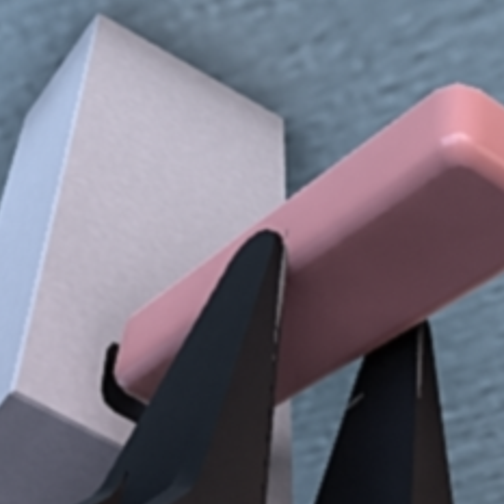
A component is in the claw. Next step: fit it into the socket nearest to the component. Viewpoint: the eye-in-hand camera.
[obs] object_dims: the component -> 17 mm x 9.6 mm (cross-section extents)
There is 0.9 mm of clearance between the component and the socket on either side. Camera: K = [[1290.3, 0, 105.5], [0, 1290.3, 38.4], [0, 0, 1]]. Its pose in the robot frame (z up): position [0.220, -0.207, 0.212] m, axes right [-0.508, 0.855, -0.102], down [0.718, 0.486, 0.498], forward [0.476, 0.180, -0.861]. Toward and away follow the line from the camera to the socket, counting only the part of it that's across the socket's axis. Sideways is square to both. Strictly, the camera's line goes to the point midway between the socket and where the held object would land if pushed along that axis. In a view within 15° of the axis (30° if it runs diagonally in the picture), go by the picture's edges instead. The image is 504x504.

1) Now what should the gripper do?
Tilt the component's rear end 10° left and 9° away from the camera, pivoting on its leading end. Roll it 2° clockwise, as seen from its rear end. Move the component 1.9 mm right. Then slide it straight in.
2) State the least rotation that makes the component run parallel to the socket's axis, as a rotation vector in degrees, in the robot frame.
[0, -12, 5]
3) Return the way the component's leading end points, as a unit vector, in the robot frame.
[0.97, -0.09, -0.21]
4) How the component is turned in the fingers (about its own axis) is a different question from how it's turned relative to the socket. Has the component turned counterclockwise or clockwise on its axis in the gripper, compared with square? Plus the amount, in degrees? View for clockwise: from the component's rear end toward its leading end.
5° clockwise
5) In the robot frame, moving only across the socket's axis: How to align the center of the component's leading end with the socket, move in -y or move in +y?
+y
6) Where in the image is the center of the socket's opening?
[169, 403]
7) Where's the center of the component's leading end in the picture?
[164, 384]
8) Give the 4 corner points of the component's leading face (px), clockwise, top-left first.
[119, 323], [220, 382], [210, 447], [104, 387]
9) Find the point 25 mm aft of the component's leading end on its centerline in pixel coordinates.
[299, 295]
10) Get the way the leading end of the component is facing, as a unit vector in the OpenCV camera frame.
[-0.55, 0.55, 0.63]
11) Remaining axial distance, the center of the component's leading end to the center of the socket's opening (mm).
1.6 mm
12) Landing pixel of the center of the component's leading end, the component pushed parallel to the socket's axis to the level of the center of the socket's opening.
[157, 392]
